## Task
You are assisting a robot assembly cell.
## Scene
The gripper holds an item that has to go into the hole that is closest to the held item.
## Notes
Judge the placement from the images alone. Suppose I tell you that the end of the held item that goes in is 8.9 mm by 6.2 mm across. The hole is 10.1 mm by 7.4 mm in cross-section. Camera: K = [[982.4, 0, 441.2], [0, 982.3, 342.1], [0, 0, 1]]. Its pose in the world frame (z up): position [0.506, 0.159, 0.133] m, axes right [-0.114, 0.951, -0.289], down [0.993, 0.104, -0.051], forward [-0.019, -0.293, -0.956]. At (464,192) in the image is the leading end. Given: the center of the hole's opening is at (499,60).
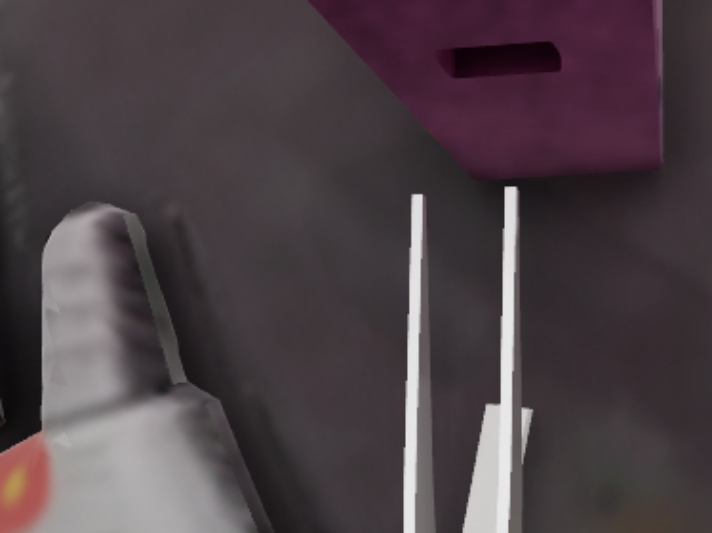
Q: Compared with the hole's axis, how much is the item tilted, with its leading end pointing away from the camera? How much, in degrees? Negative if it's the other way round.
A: 6

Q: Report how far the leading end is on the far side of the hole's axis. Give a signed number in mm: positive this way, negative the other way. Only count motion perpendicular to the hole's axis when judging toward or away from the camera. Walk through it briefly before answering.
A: Leading end at (464,192), hole at (499,60)
Gap along the axis ≈ 10.6 mm
Pushed straight in, it lands at (465,68)
Its miss has a component of 7.5 px further from the camera
Scale that way ≈ 3.99 px/mm
Offset = 7.5 / 3.99 = 1.9 mm
Answer: 1.9

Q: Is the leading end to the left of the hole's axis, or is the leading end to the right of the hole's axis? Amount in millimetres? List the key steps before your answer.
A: Leading end at (464,192), hole at (499,60)
Gap along the axis ≈ 10.6 mm
Pushed straight in, it lands at (465,68)
Its miss has a component of 34.0 px to the left
Scale that way ≈ 11.97 px/mm
Offset = 34.0 / 11.97 = 2.8 mm
Answer: left, 2.8 mm

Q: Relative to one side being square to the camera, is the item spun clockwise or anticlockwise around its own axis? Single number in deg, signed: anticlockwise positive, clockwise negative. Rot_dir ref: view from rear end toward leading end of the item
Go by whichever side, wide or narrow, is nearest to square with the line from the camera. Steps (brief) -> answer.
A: Across its leading end, its midline runs from (414,196) to (517,188)
Square to the camera, that would run from (412,192) to (517,192)
So it's rolled about 14° anticlockwise
Answer: 14

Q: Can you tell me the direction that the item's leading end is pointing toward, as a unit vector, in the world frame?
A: [-0.98, -0.14, -0.10]

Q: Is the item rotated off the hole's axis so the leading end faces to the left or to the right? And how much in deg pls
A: 0 degrees

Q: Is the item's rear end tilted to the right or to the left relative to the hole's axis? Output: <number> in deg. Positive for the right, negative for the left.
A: 0

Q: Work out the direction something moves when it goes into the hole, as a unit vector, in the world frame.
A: [-0.99, -0.11, 0.00]

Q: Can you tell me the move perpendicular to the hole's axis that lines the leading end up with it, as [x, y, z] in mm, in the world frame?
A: [-0.4, 3.2, 1.1]
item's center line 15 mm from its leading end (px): (464,369)
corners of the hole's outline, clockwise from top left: (429,50), (555,40), (565,71), (449,79)
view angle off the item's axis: 72 degrees
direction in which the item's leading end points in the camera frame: [0.00, -0.99, 0.16]
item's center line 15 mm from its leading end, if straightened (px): (463,370)
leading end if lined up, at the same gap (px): (499,187)
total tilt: 6 degrees
